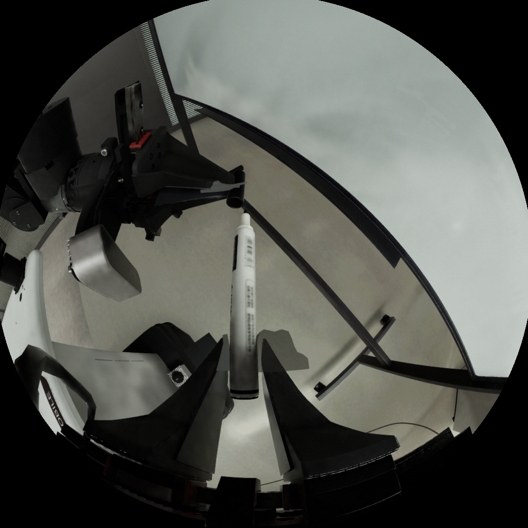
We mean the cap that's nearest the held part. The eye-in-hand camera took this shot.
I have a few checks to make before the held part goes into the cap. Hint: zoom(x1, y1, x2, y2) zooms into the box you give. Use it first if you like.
zoom(200, 150, 300, 250)
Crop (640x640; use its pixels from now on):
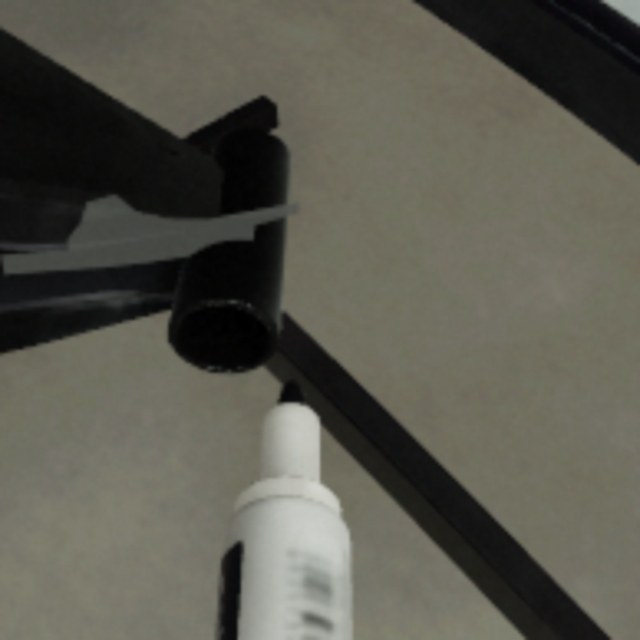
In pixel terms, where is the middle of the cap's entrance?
(223, 339)
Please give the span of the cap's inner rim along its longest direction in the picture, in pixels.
92 px
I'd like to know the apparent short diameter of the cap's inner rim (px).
60 px
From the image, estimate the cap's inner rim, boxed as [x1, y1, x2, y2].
[177, 307, 268, 368]
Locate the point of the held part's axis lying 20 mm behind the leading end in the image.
(288, 494)
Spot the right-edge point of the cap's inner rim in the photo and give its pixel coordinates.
(269, 343)
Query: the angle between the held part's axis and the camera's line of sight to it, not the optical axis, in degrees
43 deg
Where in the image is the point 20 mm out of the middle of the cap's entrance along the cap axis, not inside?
(206, 465)
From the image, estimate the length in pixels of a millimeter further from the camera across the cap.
5.2
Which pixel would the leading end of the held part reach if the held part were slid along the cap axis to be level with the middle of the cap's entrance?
(292, 381)
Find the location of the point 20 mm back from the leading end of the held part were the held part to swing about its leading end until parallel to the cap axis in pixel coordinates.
(282, 507)
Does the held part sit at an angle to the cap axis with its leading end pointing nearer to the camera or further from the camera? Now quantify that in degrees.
Further, 8 deg
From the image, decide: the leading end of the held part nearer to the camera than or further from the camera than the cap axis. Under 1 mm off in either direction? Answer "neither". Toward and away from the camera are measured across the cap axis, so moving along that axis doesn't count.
Further
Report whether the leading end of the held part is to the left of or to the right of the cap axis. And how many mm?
Right, 9.5 mm
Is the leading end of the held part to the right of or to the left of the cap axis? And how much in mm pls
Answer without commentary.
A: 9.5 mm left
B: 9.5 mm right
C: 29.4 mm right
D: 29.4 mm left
B
